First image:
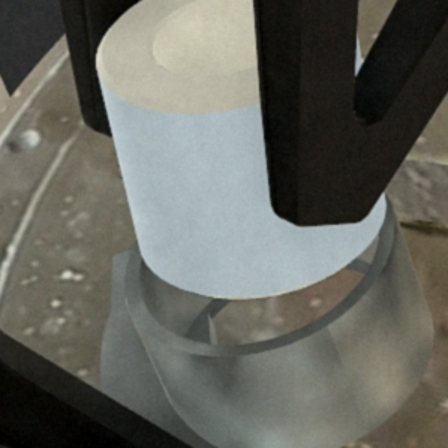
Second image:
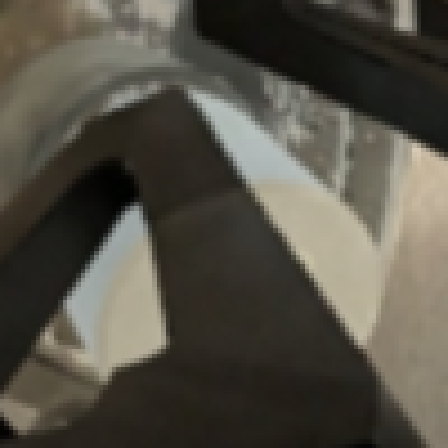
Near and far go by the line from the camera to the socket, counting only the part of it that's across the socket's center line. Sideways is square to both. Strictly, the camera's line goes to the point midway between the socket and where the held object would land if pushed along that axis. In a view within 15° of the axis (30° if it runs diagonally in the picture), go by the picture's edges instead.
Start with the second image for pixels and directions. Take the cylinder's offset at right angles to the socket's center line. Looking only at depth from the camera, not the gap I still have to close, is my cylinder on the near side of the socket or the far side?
It's on the near side.
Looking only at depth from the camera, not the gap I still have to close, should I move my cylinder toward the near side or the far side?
Toward the far side.
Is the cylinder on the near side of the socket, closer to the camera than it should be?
Yes
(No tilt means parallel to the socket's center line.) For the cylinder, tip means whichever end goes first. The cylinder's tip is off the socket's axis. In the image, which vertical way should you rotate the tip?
Down
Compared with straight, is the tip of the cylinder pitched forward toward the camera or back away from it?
The tip is pitched back away from the camera.
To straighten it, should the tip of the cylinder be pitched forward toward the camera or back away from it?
The tip should be pitched forward toward the camera.
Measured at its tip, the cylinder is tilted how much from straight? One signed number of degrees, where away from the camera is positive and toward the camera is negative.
+2°
